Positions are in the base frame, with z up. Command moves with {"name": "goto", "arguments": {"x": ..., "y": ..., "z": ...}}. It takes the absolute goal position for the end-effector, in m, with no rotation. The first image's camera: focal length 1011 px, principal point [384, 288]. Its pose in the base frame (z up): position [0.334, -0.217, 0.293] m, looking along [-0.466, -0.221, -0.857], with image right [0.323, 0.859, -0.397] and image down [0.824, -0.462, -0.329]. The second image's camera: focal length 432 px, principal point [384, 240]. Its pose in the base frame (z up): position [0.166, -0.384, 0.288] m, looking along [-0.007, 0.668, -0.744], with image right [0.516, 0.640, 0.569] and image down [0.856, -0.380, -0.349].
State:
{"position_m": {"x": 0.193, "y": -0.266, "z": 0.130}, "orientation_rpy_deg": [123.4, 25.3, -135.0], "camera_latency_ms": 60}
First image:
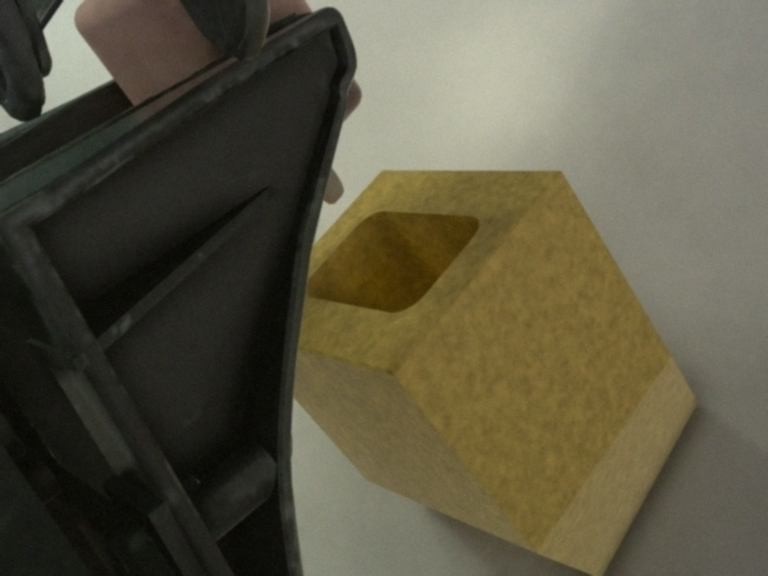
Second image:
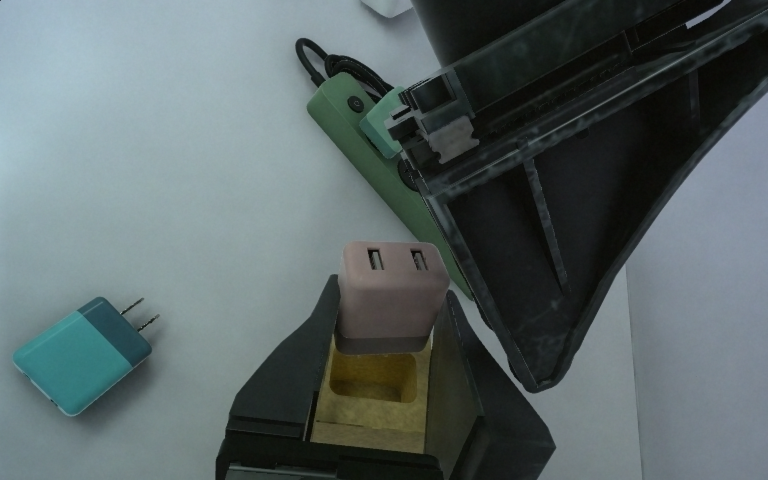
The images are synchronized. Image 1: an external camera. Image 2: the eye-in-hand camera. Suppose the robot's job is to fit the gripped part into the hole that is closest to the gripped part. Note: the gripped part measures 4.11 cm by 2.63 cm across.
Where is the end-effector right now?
{"x": 0.193, "y": -0.266, "z": 0.130}
